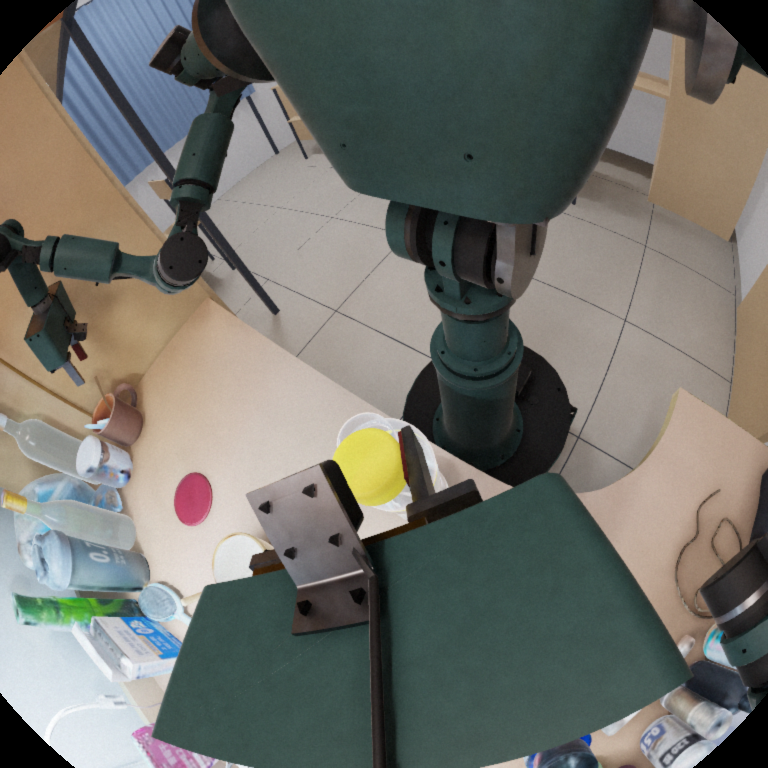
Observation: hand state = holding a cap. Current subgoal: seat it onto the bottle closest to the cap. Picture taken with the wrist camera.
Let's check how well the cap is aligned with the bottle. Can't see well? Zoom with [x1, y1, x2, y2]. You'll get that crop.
[270, 370, 490, 590]
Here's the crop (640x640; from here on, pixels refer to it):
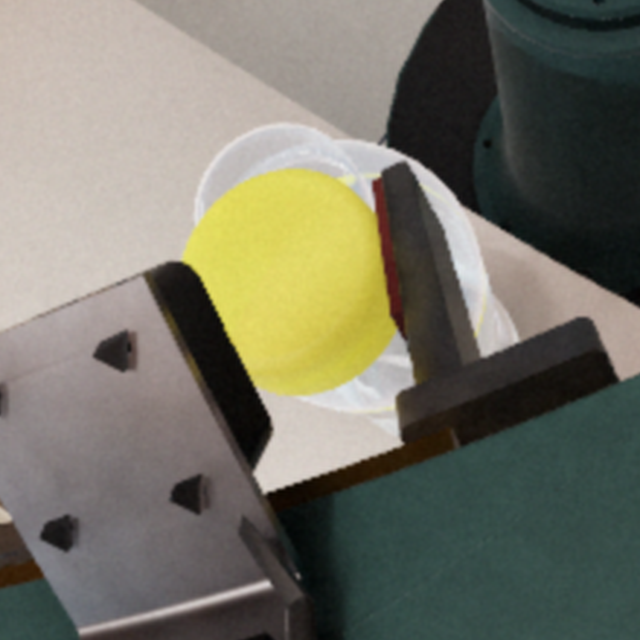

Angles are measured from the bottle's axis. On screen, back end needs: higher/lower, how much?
Lower, 6.3°

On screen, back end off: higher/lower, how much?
Higher, 6.3°

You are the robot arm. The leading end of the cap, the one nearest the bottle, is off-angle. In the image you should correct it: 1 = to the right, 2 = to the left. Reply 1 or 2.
2

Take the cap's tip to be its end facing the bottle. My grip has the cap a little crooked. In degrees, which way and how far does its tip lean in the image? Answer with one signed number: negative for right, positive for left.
-6.8°

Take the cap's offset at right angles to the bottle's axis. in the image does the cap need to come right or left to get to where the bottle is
left

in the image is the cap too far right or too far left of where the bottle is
too far right

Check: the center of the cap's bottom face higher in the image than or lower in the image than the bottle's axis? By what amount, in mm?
lower, 22.8 mm

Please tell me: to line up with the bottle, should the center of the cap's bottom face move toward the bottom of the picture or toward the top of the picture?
up

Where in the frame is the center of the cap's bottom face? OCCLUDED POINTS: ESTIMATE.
(307, 294)

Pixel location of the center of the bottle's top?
(275, 204)

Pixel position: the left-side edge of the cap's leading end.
(213, 303)

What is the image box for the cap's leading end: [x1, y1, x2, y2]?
[213, 198, 409, 397]

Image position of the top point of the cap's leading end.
(312, 199)

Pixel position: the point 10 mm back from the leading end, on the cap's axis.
(286, 277)

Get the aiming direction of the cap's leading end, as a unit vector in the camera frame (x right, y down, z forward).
[0.36, 0.53, 0.77]

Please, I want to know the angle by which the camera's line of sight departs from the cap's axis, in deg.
29.6°

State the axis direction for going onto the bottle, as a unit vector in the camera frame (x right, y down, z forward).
[0.25, 0.45, 0.86]

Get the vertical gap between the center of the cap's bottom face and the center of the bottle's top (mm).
11.3 mm

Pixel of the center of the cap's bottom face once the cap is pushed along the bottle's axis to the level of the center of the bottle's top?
(322, 306)

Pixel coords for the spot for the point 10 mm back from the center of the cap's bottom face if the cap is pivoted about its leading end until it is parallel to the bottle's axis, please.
(292, 283)
